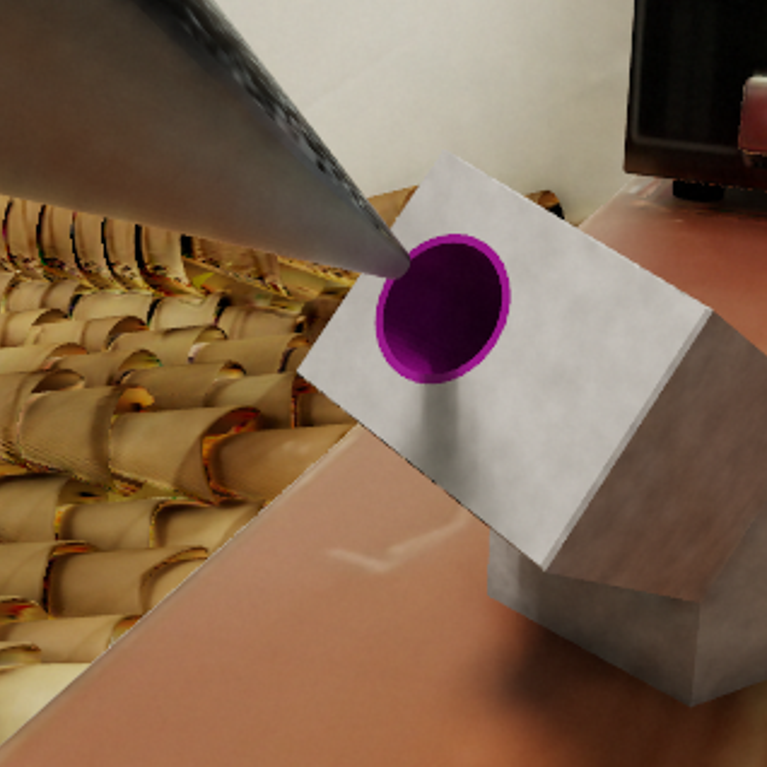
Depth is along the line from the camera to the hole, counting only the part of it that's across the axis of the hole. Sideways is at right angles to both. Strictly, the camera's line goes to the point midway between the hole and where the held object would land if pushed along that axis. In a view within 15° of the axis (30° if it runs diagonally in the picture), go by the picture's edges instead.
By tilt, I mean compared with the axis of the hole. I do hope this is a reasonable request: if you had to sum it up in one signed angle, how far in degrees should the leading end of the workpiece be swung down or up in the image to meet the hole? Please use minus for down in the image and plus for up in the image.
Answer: +2°

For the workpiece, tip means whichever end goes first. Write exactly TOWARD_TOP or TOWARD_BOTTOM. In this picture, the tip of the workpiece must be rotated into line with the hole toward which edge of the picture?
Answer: TOWARD_TOP

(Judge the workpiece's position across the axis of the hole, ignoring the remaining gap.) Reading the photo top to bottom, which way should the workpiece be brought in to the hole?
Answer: Toward the bottom

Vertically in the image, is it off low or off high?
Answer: High

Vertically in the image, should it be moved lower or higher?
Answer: Lower
